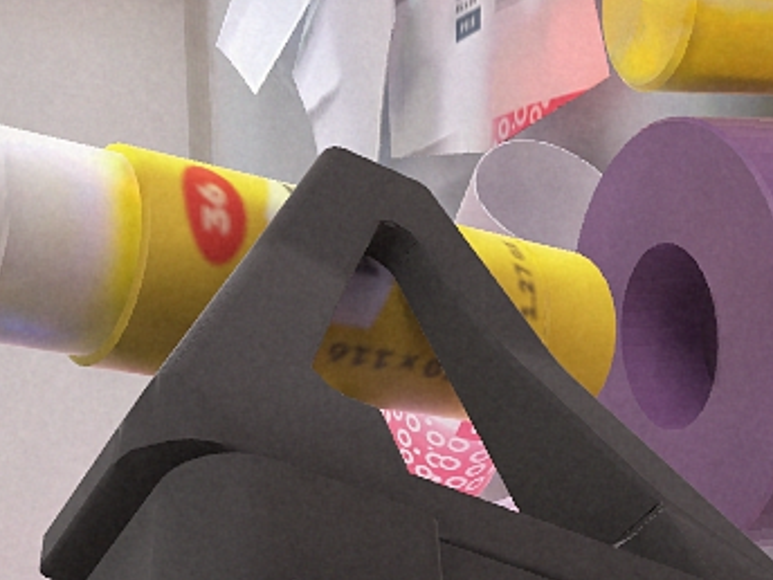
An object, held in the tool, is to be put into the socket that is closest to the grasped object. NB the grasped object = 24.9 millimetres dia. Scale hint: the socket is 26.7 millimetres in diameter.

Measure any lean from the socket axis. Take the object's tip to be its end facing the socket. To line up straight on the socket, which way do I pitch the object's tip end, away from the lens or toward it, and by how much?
Toward the lens, 15.6°
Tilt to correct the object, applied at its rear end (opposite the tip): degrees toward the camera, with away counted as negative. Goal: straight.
-15.6°
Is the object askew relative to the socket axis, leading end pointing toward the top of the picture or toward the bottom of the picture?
Down
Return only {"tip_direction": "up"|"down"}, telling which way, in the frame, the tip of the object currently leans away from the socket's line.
{"tip_direction": "down"}
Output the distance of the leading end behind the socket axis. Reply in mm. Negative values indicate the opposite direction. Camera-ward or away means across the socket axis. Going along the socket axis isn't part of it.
-2.1
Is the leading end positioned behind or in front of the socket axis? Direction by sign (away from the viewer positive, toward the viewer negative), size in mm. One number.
-2.1
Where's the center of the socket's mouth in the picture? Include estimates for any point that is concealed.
(666, 336)
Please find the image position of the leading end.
(555, 341)
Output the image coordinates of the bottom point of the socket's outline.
(670, 431)
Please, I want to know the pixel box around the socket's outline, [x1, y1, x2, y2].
[621, 243, 717, 430]
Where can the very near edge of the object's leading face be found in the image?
(620, 343)
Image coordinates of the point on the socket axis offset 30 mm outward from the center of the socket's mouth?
(472, 344)
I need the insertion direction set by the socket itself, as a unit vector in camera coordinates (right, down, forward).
[0.94, -0.04, 0.33]
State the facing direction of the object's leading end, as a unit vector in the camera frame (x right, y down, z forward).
[0.81, 0.14, 0.56]
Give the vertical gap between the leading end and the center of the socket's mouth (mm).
18.5
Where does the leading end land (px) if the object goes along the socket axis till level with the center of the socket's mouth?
(674, 337)
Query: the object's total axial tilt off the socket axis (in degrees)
18.4
